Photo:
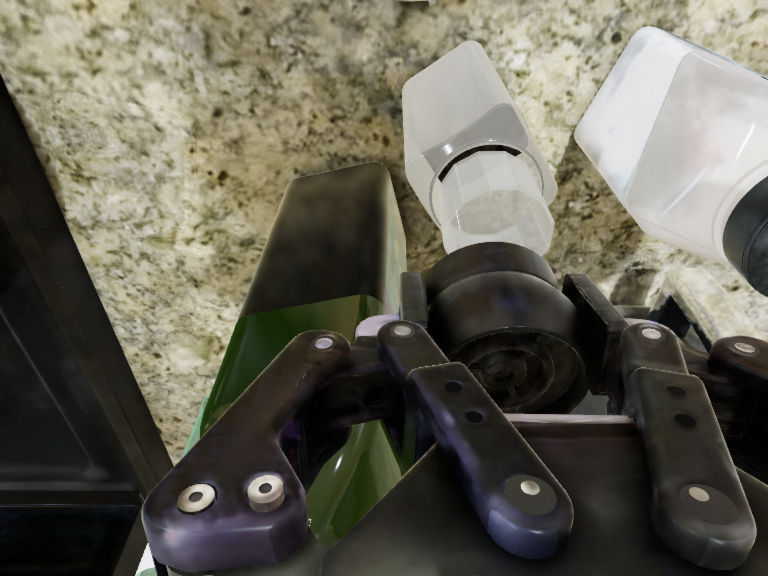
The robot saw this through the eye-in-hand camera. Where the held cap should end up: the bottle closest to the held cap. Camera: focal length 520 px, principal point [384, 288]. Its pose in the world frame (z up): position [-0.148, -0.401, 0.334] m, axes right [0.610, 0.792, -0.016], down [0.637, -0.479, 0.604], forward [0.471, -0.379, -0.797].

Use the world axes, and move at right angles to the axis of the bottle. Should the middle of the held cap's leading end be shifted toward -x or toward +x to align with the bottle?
-x

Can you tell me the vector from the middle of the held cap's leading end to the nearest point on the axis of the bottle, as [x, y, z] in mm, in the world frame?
[-1.2, 10.9, 0.0]

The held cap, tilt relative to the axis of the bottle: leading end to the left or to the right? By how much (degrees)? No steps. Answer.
0 degrees

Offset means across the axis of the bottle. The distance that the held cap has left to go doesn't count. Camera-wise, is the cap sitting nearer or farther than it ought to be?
farther

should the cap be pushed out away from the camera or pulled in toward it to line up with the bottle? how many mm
pulled in toward the camera, 4.7 mm

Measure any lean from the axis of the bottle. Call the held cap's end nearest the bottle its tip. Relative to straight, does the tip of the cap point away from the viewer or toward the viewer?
toward

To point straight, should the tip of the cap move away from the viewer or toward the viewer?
away

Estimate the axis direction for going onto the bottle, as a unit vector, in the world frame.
[0.00, 0.00, -1.00]

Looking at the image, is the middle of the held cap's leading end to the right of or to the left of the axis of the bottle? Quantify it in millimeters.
9.9 mm left

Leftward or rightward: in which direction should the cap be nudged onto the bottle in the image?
Rightward

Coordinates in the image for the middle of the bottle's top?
[498, 235]

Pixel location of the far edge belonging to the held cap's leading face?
[499, 344]

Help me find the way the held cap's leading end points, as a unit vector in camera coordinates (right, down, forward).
[0.00, -0.63, 0.78]

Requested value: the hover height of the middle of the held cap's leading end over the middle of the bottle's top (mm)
28.6

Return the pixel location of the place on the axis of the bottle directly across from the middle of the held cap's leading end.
[512, 280]

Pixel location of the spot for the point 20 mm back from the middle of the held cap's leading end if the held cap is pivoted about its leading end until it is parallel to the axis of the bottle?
[494, 338]

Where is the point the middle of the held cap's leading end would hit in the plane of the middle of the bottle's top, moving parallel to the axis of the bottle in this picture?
[475, 252]
